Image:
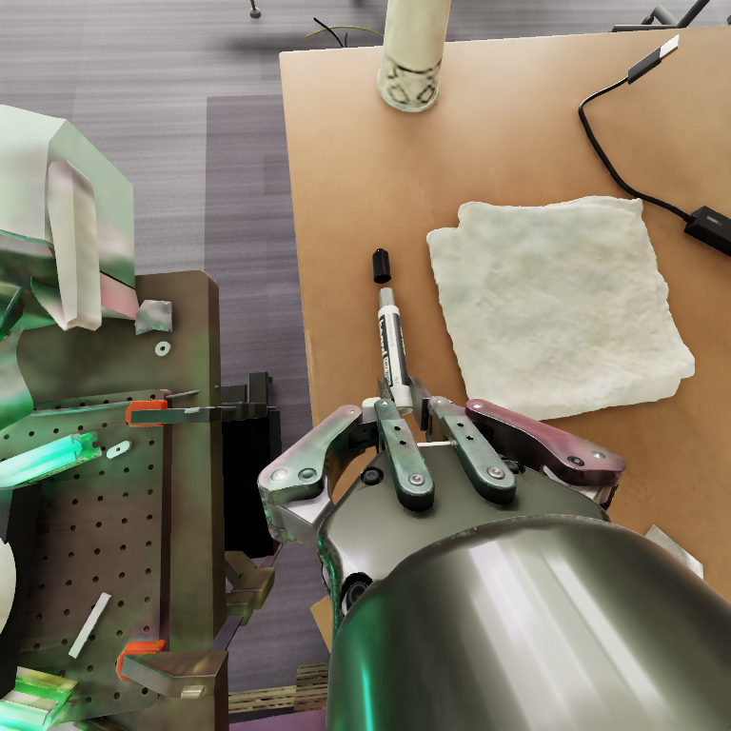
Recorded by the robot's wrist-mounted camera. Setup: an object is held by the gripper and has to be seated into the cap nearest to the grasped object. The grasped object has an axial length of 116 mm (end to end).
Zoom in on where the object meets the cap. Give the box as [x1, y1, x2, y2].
[340, 250, 440, 350]
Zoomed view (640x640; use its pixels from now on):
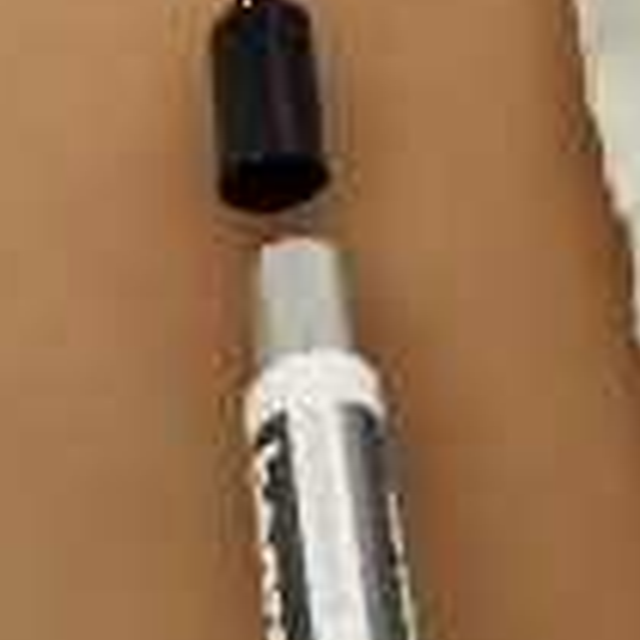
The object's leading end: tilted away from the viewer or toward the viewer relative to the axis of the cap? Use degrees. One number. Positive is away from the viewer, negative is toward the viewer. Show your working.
If it were straight, the object would be seen about 64° from end-on
It's seen about 43° from end-on
Its rear end leans 64 - 43 = 21° toward the viewer, so its leading end points away from the viewer
So: 21
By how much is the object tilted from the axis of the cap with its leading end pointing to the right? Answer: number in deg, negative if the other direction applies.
-1
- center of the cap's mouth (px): [273, 183]
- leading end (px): [295, 272]
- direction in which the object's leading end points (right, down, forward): [-0.05, -0.86, 0.50]
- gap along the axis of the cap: 14.3 mm
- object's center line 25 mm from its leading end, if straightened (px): [310, 433]
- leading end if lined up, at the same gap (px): [281, 273]
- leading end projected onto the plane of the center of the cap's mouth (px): [287, 182]
